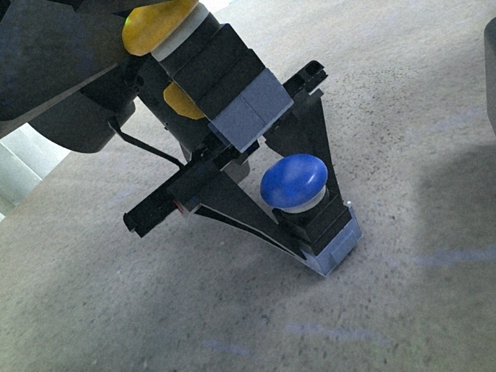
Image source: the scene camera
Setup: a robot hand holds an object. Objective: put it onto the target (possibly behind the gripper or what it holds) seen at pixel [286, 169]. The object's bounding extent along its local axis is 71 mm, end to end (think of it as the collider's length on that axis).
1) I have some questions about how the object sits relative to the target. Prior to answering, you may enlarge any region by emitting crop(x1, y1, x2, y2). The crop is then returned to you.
crop(60, 0, 340, 280)
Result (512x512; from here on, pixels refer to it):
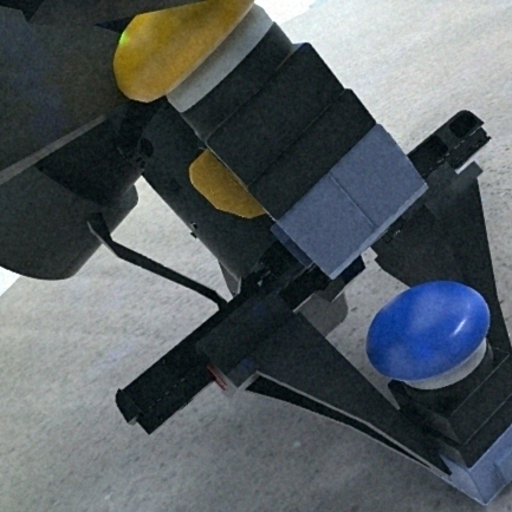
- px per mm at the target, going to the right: 3.3
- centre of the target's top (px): [414, 309]
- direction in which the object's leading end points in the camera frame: [0.62, 0.61, 0.49]
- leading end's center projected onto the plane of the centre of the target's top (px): [402, 316]

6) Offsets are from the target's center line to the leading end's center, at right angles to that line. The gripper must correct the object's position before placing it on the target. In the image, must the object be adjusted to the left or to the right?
To the right

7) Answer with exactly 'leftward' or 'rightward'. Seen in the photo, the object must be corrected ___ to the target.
rightward
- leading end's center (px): [352, 221]

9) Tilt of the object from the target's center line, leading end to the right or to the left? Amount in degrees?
right, 12.4 degrees

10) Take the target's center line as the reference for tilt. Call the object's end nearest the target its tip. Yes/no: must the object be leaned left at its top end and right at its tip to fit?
no

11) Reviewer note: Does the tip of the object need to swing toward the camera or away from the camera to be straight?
The tip needs to swing 2.6° away from the camera.

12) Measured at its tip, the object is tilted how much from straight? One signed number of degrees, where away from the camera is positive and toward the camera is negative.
-2.6°
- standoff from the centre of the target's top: 36.4 mm
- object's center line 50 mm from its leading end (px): [222, 73]
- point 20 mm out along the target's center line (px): [388, 260]
